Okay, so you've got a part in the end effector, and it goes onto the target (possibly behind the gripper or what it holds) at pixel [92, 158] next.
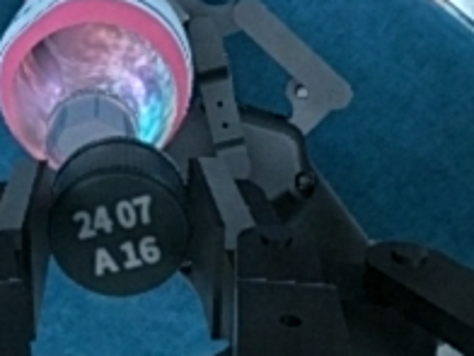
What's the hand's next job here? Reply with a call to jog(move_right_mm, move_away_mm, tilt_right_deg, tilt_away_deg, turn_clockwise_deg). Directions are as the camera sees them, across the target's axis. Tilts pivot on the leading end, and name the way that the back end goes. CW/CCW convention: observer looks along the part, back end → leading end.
jog(-6.2, 4.8, 0, 7, 0)

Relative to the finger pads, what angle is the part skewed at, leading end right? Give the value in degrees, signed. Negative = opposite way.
0
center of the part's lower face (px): (118, 199)
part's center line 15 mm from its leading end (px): (119, 228)
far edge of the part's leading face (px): (118, 260)
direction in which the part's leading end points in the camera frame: [0.03, -0.34, 0.94]
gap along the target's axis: 30.0 mm
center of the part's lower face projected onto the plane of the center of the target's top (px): (114, 142)
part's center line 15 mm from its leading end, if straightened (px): (120, 236)
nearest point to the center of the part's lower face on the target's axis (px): (91, 217)
